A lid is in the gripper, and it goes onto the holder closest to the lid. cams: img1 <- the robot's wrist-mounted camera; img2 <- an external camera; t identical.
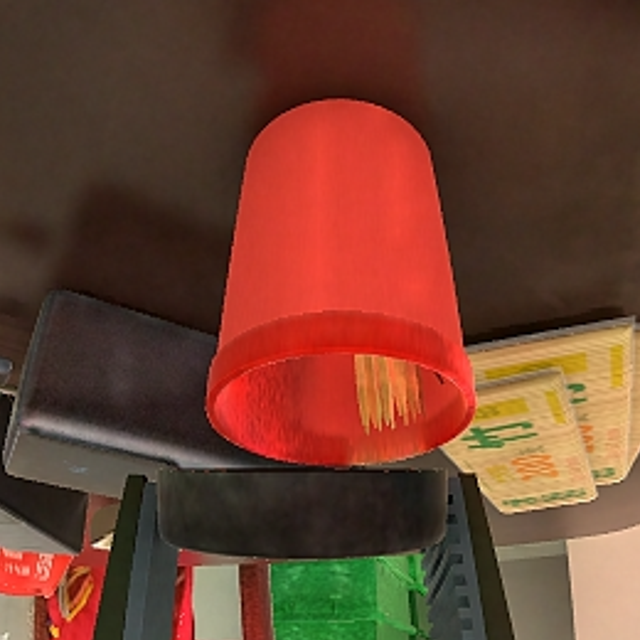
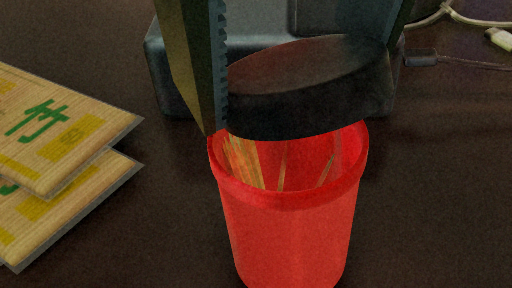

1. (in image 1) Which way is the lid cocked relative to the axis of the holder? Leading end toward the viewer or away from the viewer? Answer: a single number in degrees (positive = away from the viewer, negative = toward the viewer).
-21
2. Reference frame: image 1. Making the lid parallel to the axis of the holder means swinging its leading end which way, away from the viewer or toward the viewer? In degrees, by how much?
away, 21°
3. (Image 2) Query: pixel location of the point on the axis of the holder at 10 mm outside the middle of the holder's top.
(286, 109)
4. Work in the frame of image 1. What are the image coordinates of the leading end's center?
(302, 469)
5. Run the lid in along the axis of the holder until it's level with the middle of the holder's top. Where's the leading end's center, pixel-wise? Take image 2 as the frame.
(304, 124)
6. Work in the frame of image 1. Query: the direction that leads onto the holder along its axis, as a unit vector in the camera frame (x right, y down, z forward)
[0.00, -0.92, 0.40]
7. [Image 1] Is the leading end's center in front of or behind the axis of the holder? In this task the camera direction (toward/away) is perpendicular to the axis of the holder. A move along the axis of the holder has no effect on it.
behind
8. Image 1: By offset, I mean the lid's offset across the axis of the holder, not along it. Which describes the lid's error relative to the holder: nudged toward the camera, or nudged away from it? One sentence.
It's nudged away from the camera.
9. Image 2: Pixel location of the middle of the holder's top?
(286, 133)
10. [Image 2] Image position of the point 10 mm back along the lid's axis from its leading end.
(298, 69)
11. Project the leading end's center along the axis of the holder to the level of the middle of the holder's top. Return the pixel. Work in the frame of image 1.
(303, 420)
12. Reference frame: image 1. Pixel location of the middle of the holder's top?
(341, 419)
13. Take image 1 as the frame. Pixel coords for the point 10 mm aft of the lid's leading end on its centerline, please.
(302, 524)
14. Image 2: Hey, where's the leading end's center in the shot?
(304, 100)
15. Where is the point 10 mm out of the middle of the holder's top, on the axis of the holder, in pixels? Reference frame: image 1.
(341, 470)
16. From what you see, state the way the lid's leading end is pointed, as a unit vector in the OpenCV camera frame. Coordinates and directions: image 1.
[0.00, -1.00, 0.05]
